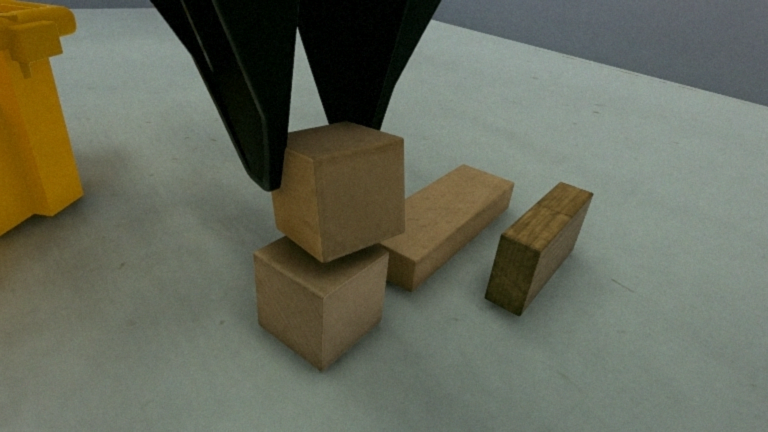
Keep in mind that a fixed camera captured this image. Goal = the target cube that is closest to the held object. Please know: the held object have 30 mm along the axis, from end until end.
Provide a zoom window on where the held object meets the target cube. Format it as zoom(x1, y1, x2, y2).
zoom(230, 90, 490, 350)
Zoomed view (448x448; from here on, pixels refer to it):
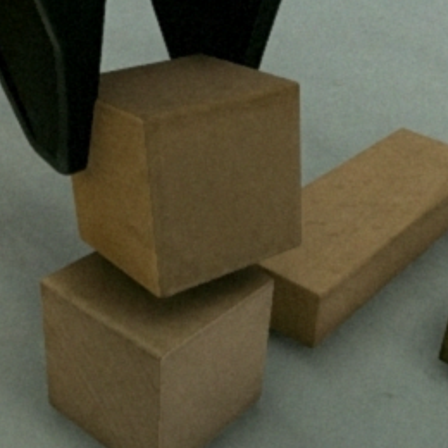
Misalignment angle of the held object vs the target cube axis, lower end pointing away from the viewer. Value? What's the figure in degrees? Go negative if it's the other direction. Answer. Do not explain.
-7
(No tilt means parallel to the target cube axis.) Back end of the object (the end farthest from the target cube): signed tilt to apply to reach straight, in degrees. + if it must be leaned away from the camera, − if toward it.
-7°
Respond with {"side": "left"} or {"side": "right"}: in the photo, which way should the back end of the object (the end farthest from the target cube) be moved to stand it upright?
{"side": "right"}
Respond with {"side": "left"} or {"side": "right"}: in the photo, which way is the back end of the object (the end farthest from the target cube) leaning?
{"side": "left"}
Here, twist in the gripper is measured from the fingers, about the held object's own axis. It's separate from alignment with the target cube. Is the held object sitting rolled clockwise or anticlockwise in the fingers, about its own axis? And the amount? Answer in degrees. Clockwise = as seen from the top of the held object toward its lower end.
8° clockwise
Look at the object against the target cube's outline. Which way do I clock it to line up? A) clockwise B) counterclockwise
B
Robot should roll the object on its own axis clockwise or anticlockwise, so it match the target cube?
anticlockwise
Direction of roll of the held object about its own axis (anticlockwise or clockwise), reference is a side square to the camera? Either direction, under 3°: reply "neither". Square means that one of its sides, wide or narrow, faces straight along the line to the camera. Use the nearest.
anticlockwise
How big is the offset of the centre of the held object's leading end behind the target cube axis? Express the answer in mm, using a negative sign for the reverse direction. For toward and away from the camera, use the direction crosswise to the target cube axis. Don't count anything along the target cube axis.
5.7
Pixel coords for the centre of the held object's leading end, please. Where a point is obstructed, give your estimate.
[189, 243]
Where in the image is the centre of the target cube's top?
[159, 277]
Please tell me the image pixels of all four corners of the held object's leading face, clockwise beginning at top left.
[78, 239], [211, 198], [304, 246], [159, 302]
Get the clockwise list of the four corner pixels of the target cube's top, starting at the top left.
[35, 278], [158, 215], [277, 276], [160, 358]
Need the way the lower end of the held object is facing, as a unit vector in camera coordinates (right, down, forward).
[0.03, 0.91, 0.41]
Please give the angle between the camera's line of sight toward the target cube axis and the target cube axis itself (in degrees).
54
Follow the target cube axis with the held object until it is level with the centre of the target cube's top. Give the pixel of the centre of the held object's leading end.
[188, 260]
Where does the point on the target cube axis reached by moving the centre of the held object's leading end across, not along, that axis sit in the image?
[160, 260]
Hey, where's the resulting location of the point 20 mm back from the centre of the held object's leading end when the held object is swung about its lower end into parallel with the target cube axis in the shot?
[193, 144]
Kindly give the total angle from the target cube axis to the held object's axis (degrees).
10
